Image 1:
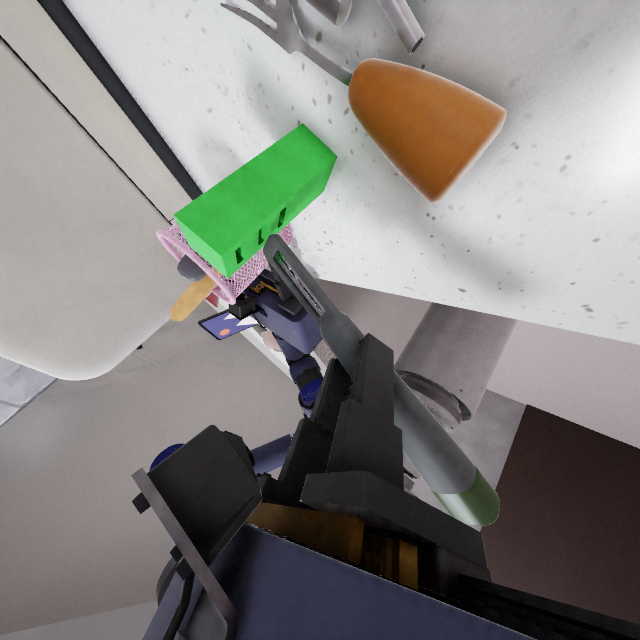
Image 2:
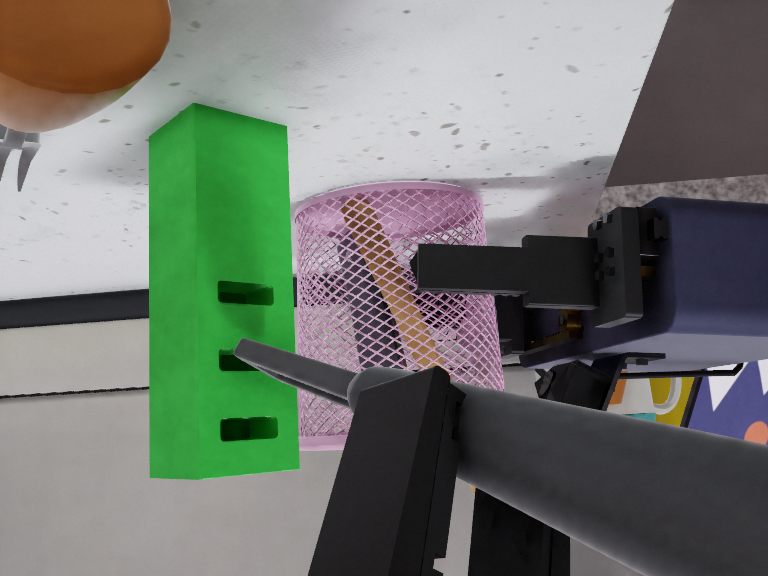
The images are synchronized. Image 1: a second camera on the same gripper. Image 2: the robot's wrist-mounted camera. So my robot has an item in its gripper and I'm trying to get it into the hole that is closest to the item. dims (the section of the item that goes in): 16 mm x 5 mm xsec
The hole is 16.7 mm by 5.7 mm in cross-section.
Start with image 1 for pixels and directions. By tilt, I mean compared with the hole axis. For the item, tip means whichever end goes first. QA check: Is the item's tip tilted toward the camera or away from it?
The tip is tilted 12.6° away from the camera.
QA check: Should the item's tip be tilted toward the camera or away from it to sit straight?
The tip should be tilted 12.6° toward the camera.
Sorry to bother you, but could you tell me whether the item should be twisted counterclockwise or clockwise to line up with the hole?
Counterclockwise
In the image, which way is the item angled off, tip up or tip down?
Tip up
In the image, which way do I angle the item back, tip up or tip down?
Tip down
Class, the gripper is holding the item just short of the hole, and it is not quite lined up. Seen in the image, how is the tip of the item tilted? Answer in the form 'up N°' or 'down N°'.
up 9.9°
